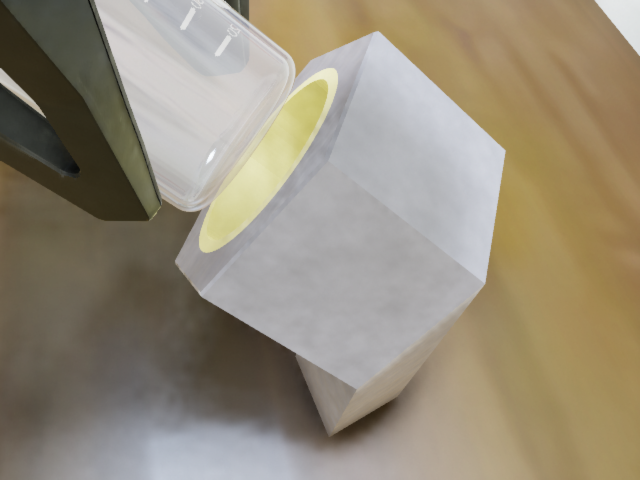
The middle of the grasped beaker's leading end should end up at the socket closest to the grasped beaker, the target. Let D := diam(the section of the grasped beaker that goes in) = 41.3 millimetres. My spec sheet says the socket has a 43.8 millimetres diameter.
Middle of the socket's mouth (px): (264, 158)
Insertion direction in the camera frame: [0.75, 0.53, 0.38]
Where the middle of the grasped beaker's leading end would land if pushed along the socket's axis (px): (266, 156)

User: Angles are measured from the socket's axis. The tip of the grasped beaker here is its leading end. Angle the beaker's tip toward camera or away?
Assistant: away

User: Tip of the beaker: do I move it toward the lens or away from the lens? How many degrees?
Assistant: Away from the lens, 4°
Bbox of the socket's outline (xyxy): [206, 79, 327, 240]
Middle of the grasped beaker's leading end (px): (248, 142)
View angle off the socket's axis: 77°
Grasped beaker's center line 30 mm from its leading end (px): (128, 56)
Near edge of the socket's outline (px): (285, 174)

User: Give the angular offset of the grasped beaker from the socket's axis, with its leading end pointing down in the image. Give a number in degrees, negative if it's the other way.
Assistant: -1
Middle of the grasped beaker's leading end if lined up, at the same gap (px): (246, 145)
